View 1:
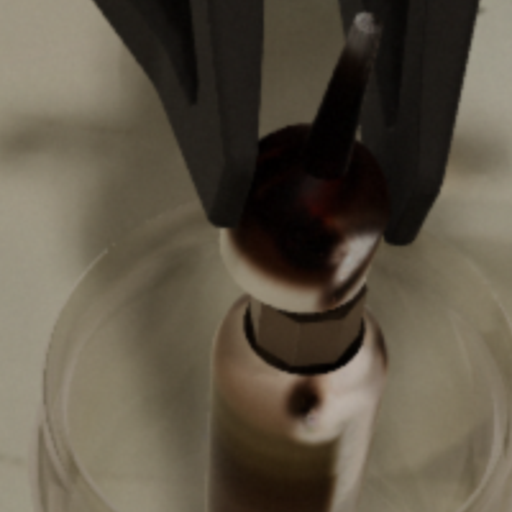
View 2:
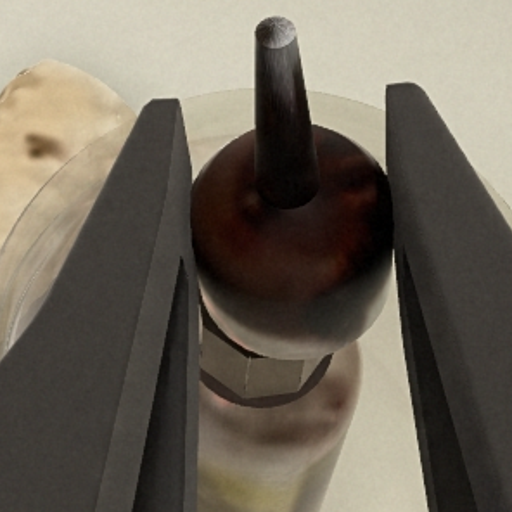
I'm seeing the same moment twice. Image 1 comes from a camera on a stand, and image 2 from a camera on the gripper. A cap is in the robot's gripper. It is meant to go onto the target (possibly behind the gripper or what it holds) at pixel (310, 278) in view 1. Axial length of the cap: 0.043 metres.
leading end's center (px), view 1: (292, 257)
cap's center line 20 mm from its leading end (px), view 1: (325, 156)
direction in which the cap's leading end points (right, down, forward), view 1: [-0.22, 0.54, 0.81]
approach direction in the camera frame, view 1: [-0.10, 0.54, 0.84]
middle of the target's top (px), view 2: (266, 292)
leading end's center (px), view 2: (295, 274)
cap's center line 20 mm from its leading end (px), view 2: (287, 175)
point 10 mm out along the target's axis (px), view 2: (272, 246)
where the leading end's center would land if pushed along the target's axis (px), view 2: (292, 293)
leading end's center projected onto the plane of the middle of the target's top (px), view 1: (290, 277)
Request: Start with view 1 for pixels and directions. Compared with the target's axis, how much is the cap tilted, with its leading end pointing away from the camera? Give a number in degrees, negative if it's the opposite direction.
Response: -1.9
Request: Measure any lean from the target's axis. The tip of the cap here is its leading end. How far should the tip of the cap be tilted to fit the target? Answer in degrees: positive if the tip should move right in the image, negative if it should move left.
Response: +6.9°
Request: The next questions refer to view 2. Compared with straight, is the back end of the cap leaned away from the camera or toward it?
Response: Toward the camera
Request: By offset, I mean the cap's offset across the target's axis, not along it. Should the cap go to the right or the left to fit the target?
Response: It should go to the left.
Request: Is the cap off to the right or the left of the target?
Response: It's off to the right.
